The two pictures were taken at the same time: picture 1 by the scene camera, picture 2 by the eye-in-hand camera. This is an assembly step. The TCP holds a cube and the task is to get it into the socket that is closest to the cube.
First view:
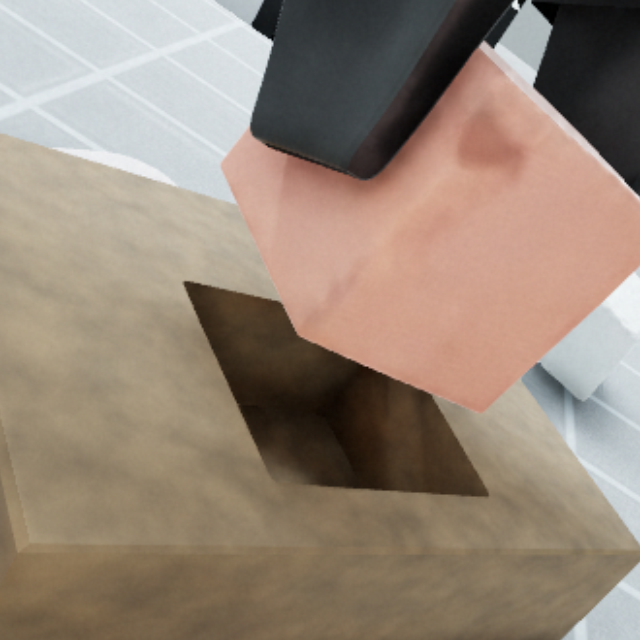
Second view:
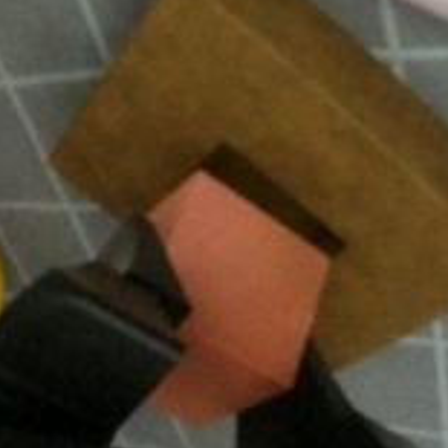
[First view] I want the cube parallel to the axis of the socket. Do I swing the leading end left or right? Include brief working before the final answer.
Leading end at (353, 294)
30 mm back along its center line: (508, 127)
If it were straight, that would be at (479, 107)
The difference has a component of 34.1 px right
At about 8.14 px/mm, that's 34.1 / 8.14 = 4.2 mm
Its rear end leans asin(4.2 / 30) = 8° that way, so its leading end points left
So: Right

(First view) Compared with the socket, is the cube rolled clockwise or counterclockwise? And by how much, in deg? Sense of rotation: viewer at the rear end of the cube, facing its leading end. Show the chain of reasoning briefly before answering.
Across its leading end, its midline runs from (250, 241) to (436, 336)
Matched to the socket, that would run from (253, 246) to (433, 333)
So it's rolled about 3° clockwise
So: Clockwise, 3 degrees

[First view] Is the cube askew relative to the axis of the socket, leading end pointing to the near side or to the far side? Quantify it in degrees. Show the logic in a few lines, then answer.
If it were straight, the cube would be seen about 66° from end-on
It's seen about 72° from end-on
Its rear end leans 72 - 66 = 6° to the far side, so its leading end points to the near side
So: Near side, 6 degrees

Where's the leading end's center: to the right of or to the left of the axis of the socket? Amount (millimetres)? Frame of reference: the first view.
Left, 6.1 mm

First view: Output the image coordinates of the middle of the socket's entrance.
(340, 390)

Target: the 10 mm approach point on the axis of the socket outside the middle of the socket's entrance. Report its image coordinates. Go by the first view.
(378, 337)

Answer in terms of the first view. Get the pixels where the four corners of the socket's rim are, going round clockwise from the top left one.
(180, 278), (387, 325), (496, 498), (272, 483)

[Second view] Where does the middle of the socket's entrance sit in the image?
(244, 230)

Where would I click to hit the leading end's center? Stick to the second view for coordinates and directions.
(222, 246)

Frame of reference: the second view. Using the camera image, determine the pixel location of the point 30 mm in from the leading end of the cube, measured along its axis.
(185, 356)

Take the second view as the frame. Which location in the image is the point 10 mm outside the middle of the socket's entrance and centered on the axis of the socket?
(228, 257)

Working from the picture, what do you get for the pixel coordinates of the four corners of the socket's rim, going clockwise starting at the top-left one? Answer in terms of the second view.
(222, 138), (350, 246), (261, 307), (148, 217)

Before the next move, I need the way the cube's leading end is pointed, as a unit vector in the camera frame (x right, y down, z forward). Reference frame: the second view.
[0.29, -0.79, 0.54]

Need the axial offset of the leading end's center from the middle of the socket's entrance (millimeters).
12.7 mm

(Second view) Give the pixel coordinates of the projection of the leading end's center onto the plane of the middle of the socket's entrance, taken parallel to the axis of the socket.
(242, 211)

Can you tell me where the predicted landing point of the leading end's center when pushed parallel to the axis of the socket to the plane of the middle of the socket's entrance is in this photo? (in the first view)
(306, 362)

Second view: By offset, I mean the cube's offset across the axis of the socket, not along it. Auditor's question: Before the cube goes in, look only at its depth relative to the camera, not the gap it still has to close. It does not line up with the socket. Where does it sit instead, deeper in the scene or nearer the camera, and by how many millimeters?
Nearer the camera, 5.6 mm

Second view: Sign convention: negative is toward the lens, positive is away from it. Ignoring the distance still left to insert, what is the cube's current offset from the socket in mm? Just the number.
-5.6
